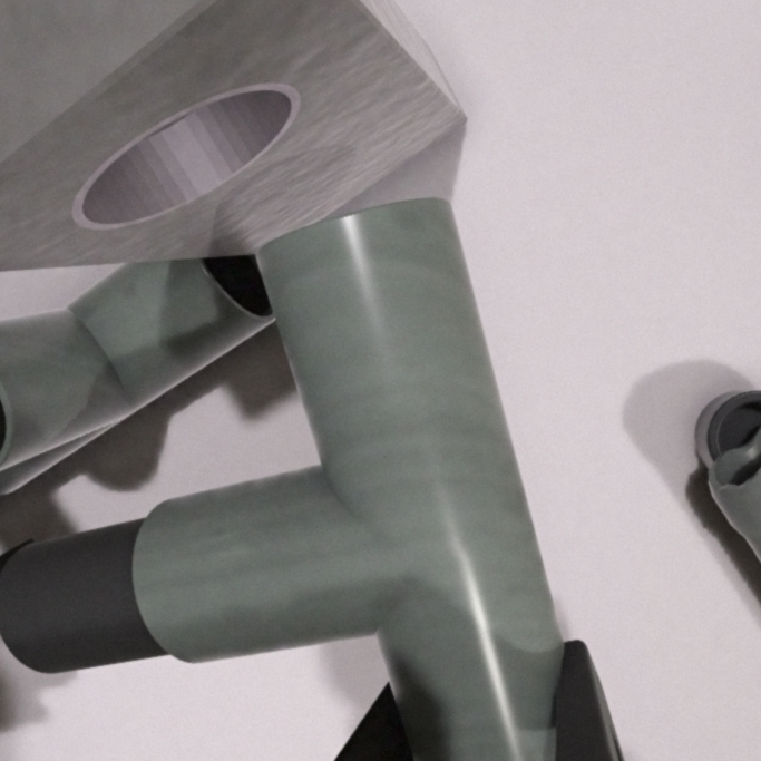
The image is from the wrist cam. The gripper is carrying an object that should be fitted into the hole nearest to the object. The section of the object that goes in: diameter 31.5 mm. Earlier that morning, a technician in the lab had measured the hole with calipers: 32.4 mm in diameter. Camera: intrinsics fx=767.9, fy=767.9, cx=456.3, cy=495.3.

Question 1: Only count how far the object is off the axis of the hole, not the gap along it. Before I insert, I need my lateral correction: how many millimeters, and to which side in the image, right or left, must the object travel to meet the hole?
15.5 mm, left
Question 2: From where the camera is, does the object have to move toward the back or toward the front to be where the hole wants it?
front
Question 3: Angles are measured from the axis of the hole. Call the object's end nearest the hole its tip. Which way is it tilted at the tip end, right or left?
right
